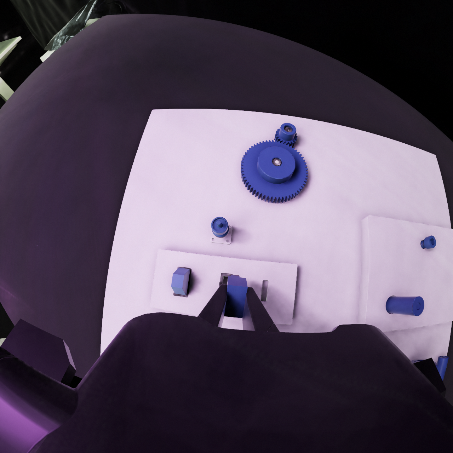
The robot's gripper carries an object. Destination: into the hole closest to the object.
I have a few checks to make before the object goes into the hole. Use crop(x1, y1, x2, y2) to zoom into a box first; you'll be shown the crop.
crop(180, 250, 280, 350)
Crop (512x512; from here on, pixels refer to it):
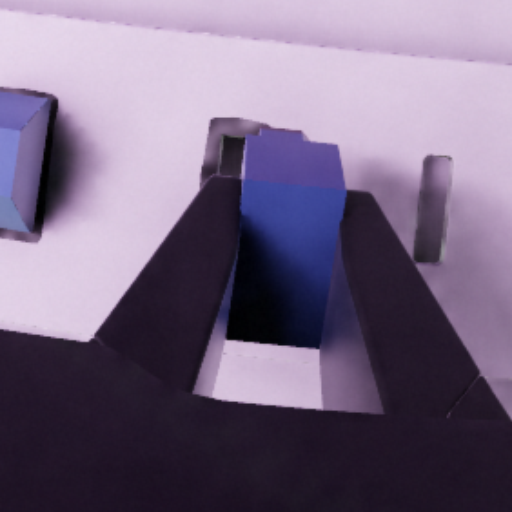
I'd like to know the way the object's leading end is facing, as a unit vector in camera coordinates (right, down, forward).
[0.02, -0.11, 0.99]
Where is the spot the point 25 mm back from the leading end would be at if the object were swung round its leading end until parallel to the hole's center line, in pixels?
[280, 186]
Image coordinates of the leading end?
[280, 185]
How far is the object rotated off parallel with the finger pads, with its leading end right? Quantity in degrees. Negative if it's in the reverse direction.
0
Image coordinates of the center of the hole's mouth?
[245, 195]
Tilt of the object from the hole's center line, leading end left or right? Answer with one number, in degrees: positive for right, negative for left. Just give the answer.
-1
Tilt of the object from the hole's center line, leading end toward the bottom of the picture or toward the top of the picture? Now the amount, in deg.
up, 21°
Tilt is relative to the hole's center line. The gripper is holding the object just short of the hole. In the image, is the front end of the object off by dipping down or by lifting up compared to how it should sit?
up
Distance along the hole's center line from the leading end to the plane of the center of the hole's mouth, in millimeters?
Can't tell exactly from nearly end-on: probably 10 to 29 mm. A side view would settle it.
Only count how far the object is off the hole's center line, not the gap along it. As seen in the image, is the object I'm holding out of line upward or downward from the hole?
upward
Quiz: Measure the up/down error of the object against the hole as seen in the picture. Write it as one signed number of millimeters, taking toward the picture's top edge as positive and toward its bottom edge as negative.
+2 mm
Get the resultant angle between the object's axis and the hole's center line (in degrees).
21°
